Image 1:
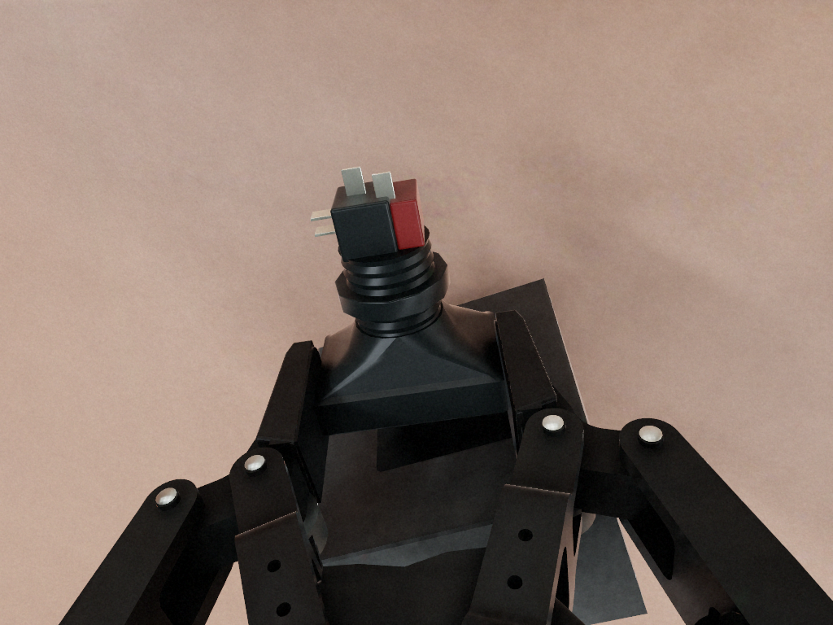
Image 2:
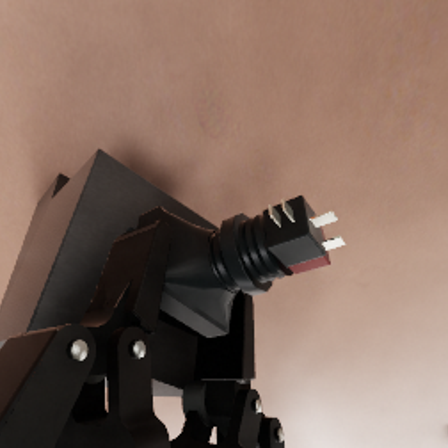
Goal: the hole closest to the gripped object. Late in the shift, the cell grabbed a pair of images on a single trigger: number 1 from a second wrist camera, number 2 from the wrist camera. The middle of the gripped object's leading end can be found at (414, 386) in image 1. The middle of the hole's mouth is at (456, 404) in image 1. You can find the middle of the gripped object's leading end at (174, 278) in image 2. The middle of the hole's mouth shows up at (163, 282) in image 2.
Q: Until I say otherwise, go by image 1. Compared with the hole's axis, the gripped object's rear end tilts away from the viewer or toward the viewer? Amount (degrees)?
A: Away, 5°

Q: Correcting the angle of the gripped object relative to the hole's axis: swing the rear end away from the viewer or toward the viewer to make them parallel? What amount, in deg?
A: Toward, 5°

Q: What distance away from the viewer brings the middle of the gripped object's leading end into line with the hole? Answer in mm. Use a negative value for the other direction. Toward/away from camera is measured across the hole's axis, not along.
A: 3.5

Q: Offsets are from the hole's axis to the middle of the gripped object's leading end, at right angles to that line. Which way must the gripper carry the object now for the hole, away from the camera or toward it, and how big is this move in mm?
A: Away from the camera, 3.5 mm.

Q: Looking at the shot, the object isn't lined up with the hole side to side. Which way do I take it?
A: Right

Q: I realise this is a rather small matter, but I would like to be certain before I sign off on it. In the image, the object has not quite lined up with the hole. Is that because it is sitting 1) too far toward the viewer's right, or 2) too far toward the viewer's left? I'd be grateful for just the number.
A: 2

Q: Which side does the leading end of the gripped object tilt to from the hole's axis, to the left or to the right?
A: Left

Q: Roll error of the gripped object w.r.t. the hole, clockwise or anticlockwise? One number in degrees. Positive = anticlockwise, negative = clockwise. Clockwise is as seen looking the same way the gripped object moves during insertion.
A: 1

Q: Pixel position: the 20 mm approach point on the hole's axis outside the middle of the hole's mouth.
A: (433, 359)

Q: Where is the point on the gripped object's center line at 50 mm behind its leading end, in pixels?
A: (380, 223)

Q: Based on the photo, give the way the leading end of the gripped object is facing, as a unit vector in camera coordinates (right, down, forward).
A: [0.17, 0.85, 0.50]

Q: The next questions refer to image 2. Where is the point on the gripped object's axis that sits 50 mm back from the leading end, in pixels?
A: (292, 238)

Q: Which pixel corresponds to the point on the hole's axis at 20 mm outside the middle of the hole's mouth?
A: (192, 272)

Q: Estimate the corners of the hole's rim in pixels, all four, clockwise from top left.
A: (128, 225), (208, 271), (198, 337), (107, 295)

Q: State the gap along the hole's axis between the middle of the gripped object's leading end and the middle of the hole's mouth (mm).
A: 17.6 mm

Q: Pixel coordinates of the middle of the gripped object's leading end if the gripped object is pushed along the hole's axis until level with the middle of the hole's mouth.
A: (149, 287)

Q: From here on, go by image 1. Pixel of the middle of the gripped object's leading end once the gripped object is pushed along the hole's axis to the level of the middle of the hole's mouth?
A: (435, 425)
